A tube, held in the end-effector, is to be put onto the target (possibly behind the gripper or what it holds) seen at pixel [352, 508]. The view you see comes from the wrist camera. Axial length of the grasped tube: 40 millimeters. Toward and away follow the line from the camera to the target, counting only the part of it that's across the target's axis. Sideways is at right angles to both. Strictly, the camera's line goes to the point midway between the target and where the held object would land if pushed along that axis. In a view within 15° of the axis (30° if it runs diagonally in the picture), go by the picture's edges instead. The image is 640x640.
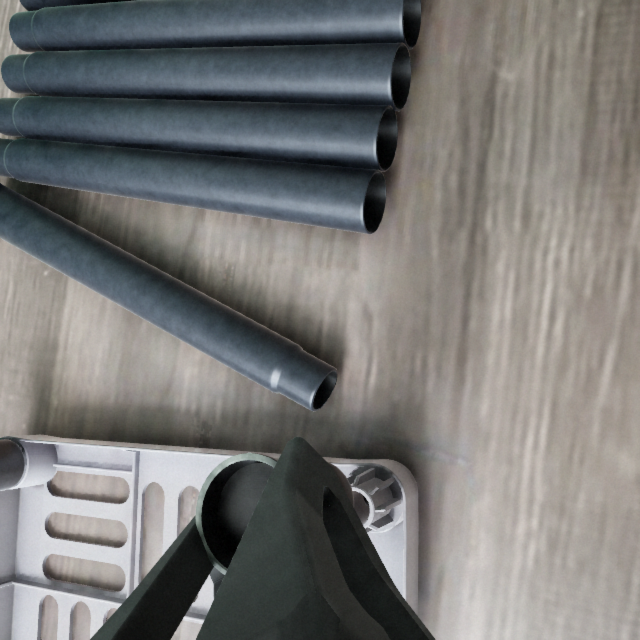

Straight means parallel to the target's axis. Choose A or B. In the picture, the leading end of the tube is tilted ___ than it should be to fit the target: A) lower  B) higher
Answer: A
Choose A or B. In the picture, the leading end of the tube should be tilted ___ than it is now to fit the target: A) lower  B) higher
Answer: B
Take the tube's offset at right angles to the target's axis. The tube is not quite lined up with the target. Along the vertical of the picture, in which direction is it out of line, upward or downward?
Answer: Upward
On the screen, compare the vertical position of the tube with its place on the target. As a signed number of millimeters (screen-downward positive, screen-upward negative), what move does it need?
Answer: +6.8 mm
